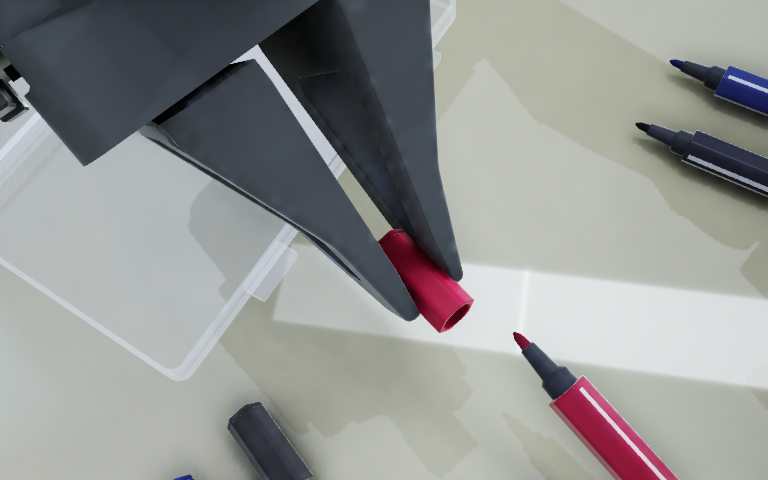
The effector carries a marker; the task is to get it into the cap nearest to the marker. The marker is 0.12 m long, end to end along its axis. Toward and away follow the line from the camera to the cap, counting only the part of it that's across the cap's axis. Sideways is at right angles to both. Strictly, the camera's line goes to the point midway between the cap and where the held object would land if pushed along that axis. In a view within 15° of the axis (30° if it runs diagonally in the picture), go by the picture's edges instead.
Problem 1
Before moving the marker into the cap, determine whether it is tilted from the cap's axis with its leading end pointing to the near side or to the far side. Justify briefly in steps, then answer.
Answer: If it were straight, the marker would be seen about 80° from end-on
It's seen about 91° from end-on
Its tail end leans 91 - 80 = 11° to the far side, so its leading end points to the near side
Answer: Near side

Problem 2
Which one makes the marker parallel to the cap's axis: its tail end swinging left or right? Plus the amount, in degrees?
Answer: 3 degrees right

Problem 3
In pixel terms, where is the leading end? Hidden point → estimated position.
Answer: (513, 332)

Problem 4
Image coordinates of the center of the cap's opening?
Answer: (456, 316)

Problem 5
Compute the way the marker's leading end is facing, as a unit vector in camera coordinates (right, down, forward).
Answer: [-0.65, -0.73, 0.19]

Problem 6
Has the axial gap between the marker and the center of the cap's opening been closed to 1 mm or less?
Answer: No

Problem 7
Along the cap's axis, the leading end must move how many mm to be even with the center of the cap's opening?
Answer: 11.6 mm

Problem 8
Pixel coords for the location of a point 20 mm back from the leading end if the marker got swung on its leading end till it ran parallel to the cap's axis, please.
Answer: (577, 395)

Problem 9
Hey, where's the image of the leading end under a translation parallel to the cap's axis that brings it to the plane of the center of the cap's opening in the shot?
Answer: (478, 297)
